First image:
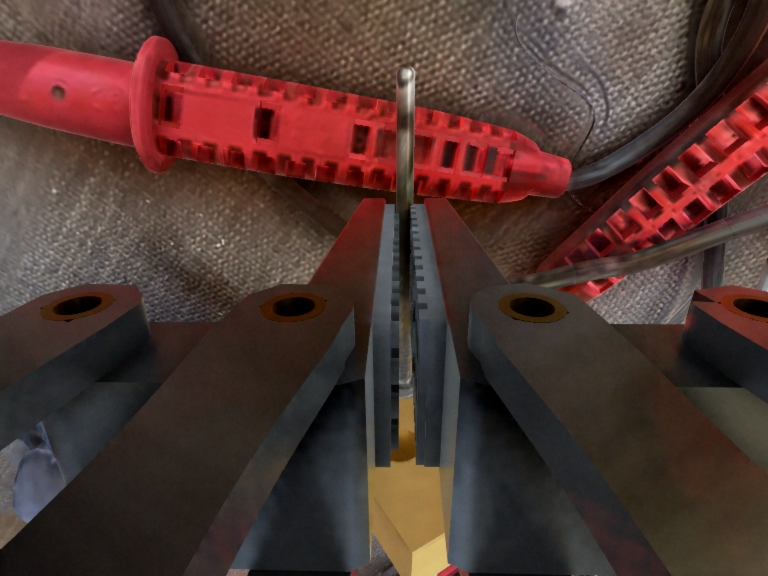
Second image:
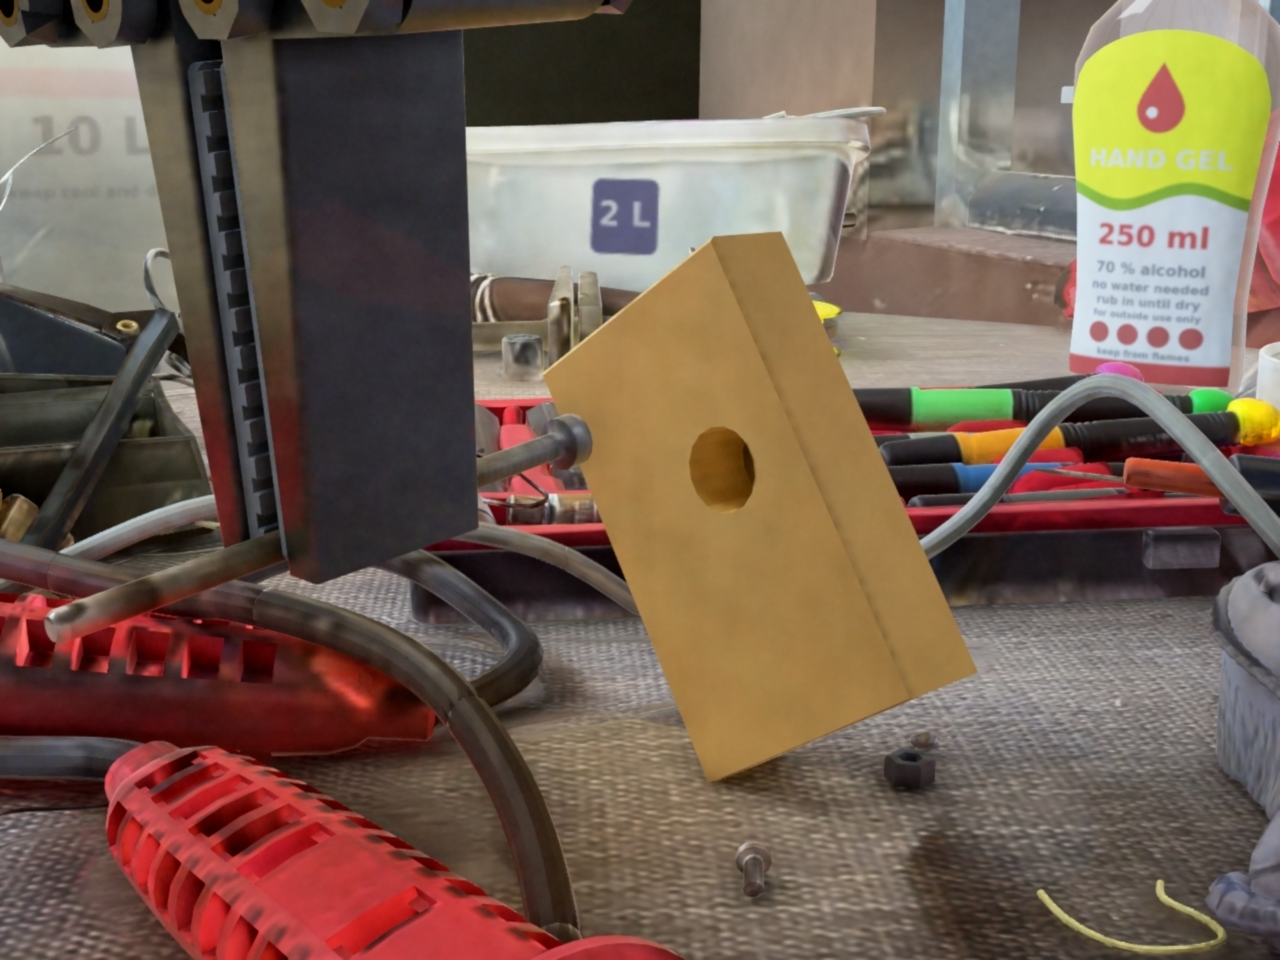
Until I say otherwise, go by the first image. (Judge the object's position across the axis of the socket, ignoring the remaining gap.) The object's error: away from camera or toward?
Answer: Toward the camera.
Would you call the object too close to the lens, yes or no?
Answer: Yes
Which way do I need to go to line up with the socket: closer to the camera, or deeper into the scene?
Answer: Deeper into the scene.
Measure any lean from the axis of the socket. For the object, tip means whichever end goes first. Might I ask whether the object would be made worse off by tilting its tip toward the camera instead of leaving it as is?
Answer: Yes
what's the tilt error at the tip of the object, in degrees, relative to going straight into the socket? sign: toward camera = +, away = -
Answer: +7°
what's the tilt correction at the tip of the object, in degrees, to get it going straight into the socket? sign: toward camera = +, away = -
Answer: -7°
